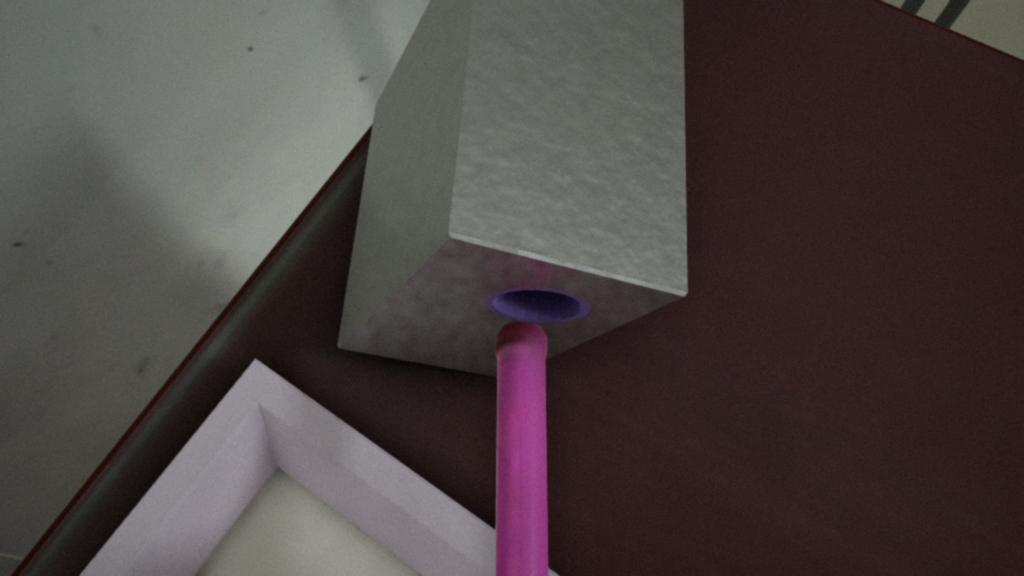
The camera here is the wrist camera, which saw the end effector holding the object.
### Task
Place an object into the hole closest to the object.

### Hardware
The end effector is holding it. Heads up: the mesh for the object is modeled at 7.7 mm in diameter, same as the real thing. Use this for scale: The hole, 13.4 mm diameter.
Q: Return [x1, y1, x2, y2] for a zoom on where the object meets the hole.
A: [370, 220, 700, 550]
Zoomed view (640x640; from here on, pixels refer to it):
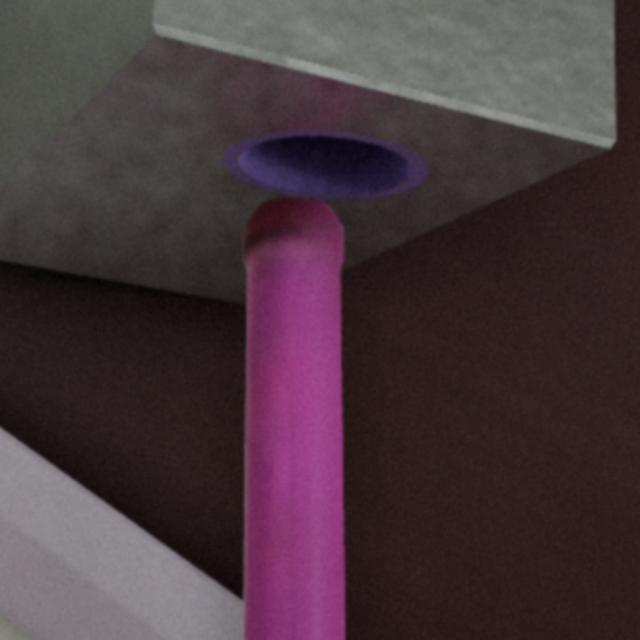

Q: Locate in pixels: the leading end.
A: (293, 209)

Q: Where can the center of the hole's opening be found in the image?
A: (324, 167)

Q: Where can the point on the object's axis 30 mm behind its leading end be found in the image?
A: (294, 612)

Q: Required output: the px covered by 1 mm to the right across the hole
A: 12.9

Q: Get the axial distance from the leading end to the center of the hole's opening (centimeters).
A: 0.3 cm

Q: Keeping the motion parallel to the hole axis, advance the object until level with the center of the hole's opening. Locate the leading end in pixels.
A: (295, 173)

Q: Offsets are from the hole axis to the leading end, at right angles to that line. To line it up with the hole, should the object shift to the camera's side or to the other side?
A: the camera's side

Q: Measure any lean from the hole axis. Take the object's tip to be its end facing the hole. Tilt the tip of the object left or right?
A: Right
